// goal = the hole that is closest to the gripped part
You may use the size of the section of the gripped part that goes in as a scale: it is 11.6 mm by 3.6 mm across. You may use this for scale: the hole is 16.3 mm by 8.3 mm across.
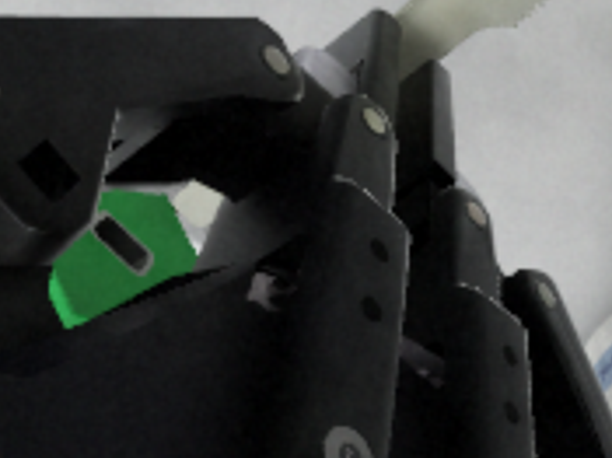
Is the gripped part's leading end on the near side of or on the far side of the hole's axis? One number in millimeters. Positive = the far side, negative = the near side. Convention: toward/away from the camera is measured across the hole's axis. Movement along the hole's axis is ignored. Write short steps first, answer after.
Leading end at (185, 214), hole at (122, 243)
Gap along the axis ≈ 18.2 mm
Pushed straight in, it lands at (142, 247)
Its miss has a component of 13.7 px to the far side
Scale that way ≈ 2.67 px/mm
Offset = 13.7 / 2.67 = 5.1 mm
Answer: 5.1
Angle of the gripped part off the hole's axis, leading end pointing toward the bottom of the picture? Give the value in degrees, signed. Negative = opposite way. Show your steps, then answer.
Leading end at (185, 214)
50 mm back along its center line: (334, 103)
If it were straight, that would be at (331, 99)
The difference has a component of 5.2 px toward the bottom of the picture
At about 4.72 px/mm, that's 5.2 / 4.72 = 1.1 mm
Its rear end leans asin(1.1 / 50) = 1° that way, so its leading end points toward the top of the picture
Answer: -1
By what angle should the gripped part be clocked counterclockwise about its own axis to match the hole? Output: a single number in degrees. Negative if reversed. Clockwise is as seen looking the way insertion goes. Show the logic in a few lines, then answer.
Across its leading end, its midline runs from (171, 200) to (200, 227)
Matched to the hole, that would run from (171, 200) to (199, 227)
So it's rolled about 2° counterclockwise
Answer: -2
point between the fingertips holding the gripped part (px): (377, 70)
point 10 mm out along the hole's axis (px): (144, 225)
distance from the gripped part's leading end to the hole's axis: 6.4 mm
